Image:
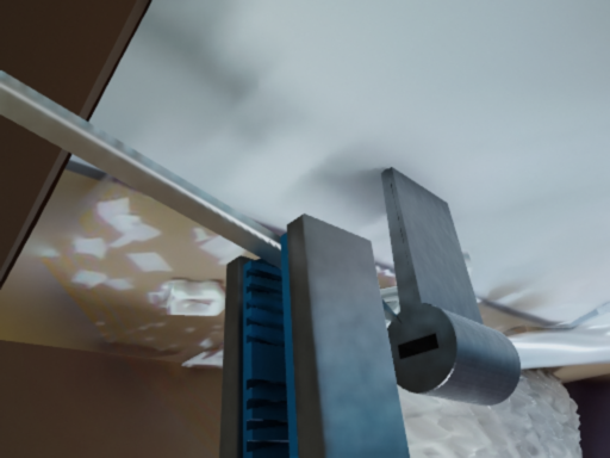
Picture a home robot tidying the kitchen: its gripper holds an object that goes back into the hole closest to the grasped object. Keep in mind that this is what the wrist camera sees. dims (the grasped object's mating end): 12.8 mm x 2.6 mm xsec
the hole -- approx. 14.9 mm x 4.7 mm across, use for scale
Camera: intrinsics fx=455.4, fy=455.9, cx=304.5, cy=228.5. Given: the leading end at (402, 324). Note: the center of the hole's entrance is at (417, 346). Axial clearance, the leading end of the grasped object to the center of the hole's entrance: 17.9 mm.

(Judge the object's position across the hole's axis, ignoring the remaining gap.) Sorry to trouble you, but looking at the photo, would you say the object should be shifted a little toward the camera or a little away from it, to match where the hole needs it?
away

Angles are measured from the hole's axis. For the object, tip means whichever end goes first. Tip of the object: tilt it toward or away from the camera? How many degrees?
Away, 7°

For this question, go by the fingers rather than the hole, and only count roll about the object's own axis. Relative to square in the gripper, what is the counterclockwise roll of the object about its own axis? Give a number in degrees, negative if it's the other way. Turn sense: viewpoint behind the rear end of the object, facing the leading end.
-18

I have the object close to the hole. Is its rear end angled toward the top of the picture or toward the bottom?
Top

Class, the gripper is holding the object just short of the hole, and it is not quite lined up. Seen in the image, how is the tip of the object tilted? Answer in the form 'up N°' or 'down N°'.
down 9°

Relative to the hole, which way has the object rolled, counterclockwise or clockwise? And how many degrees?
clockwise, 19°

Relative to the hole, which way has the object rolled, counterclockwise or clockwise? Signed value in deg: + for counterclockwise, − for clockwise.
-19

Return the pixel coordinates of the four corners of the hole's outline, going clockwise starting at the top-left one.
(397, 345), (435, 333), (438, 347), (400, 359)

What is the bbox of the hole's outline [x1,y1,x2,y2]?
[397, 333, 438, 359]

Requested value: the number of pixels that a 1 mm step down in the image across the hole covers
3.2

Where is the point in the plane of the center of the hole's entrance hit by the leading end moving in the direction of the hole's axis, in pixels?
(437, 336)

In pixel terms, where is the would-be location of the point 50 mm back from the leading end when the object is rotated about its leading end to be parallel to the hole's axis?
(268, 280)

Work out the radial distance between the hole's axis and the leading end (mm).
8 mm
